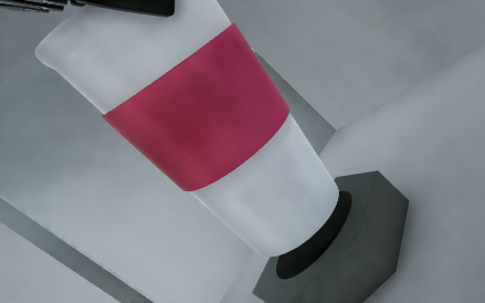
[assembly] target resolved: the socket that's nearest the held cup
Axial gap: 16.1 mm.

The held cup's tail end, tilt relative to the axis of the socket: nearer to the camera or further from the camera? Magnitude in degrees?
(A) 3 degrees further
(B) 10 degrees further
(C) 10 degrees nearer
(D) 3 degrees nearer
C
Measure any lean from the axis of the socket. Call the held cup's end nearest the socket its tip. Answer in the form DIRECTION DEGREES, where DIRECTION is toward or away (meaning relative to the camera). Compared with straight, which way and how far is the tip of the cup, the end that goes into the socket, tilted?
away 10
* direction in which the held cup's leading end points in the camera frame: [0.52, 0.75, 0.40]
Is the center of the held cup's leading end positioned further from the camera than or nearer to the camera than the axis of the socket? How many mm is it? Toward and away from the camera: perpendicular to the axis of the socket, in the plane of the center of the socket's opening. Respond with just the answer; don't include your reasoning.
0.3 mm nearer
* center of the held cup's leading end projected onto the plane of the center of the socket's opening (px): [314, 231]
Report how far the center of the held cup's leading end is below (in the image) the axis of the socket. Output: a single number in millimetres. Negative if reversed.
-0.8
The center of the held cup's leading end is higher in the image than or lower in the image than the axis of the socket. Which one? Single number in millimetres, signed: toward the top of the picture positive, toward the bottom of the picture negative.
0.8
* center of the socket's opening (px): [313, 232]
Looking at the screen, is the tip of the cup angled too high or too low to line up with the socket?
Too low
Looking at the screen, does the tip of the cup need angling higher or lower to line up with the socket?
Higher
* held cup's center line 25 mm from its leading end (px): [274, 190]
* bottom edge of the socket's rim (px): [277, 275]
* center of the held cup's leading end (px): [296, 216]
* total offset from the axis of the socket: 0.8 mm
